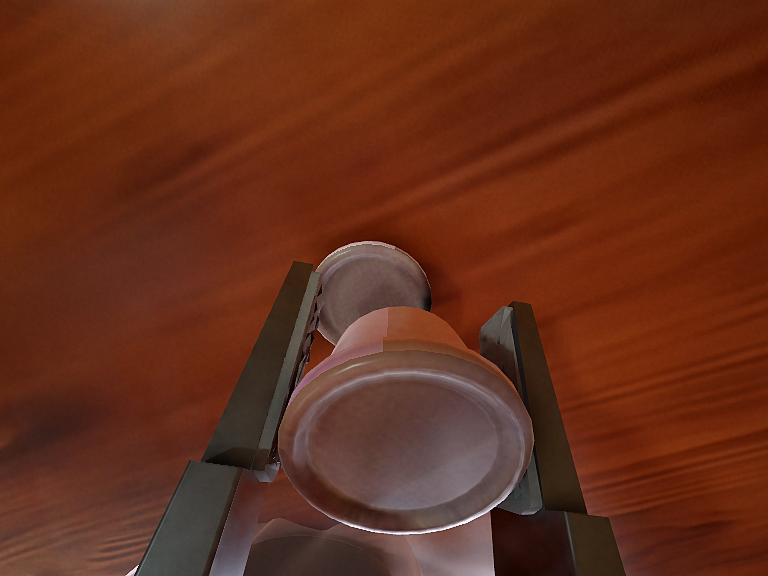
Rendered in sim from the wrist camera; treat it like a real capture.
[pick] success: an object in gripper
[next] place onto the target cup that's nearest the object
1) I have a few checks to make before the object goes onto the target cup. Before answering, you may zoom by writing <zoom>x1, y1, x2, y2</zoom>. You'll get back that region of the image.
<zoom>180, 130, 530, 480</zoom>
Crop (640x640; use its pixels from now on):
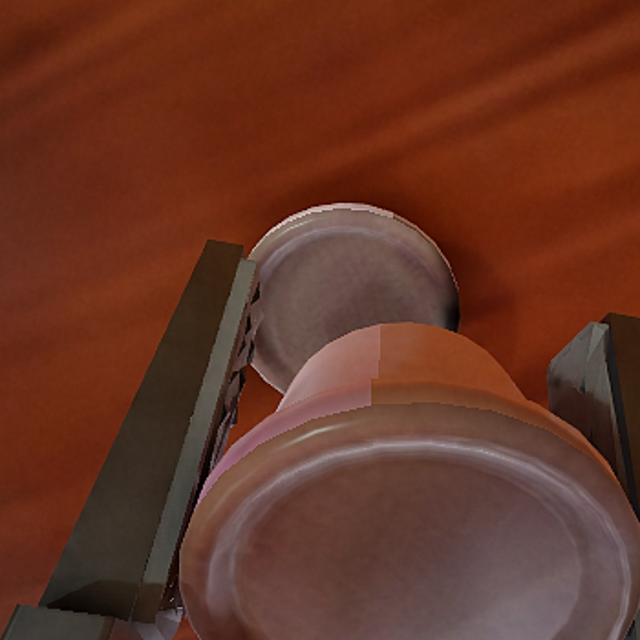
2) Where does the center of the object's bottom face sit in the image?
[400, 423]
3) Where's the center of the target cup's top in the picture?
[346, 321]
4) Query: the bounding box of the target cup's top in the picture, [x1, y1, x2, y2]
[231, 210, 461, 416]
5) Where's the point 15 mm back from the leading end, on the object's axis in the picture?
[406, 511]
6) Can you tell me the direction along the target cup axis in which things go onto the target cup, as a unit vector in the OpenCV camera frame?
[0.02, -0.40, 0.91]
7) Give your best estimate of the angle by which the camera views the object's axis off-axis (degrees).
37
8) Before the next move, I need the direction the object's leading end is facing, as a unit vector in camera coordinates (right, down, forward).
[0.01, -0.40, 0.92]
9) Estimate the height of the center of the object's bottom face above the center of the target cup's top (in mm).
30.2
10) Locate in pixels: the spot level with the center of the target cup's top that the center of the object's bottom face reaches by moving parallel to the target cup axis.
[396, 317]
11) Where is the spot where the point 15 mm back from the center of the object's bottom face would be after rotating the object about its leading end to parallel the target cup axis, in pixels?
[403, 511]
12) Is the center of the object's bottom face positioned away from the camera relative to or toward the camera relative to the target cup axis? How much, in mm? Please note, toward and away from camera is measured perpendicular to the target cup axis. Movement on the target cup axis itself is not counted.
1.4 mm toward
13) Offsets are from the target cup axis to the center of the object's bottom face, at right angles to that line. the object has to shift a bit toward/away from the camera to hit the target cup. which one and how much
away, 1.4 mm
